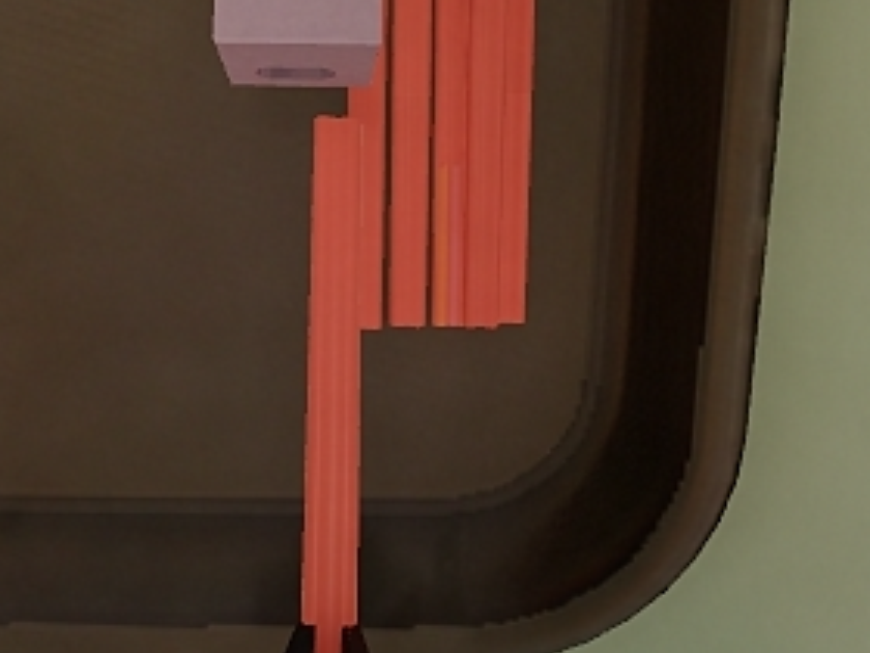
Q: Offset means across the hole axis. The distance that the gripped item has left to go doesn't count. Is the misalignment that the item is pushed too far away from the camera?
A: Yes

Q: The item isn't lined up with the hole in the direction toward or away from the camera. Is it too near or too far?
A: Too far

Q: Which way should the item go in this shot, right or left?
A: It should go left.

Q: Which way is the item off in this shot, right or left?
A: It's off to the right.

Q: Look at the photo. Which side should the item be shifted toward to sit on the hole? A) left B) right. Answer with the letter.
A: A

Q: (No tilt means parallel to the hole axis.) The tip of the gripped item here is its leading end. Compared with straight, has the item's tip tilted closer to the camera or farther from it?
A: Farther from the camera.
